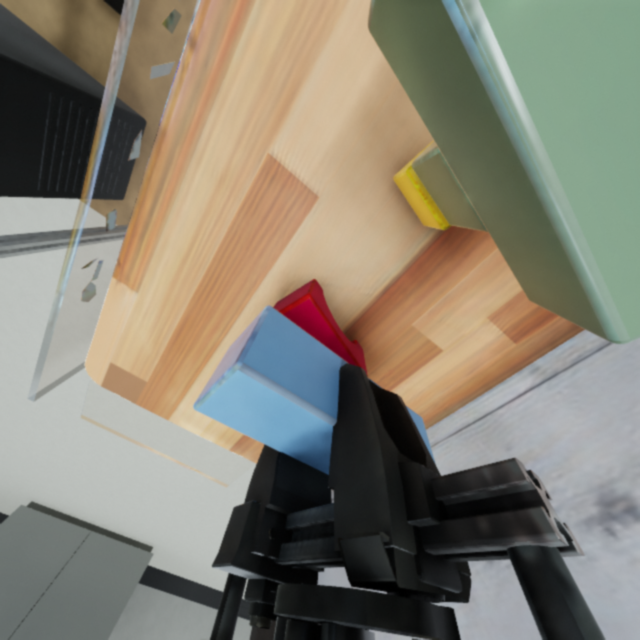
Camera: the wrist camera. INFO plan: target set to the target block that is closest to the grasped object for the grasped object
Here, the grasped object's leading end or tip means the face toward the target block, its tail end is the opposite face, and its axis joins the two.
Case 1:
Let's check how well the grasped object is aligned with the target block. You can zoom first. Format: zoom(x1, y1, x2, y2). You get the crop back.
zoom(170, 170, 470, 470)
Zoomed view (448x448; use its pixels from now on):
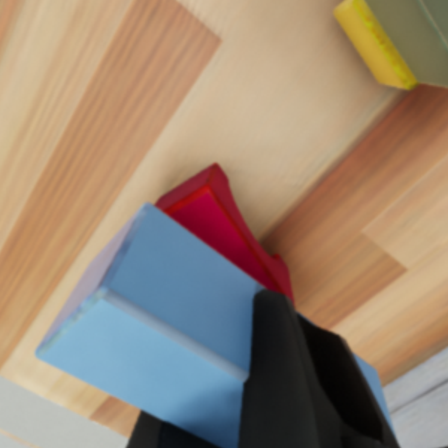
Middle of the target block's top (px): (219, 271)
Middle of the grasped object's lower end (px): (244, 319)
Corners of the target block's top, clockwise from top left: (135, 228), (208, 183), (297, 311), (229, 340)
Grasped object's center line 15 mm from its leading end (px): (241, 366)
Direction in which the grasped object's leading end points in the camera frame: [0.10, -0.58, 0.81]
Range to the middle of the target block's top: 12.4 cm
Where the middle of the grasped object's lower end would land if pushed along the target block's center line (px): (245, 272)
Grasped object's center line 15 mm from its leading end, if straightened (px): (242, 360)
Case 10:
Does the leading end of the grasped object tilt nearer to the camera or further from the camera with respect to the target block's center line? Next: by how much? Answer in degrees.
8.8 degrees nearer
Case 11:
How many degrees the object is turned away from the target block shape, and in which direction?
14.3° counterclockwise
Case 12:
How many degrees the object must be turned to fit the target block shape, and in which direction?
14.3° clockwise
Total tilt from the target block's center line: 8.8 degrees
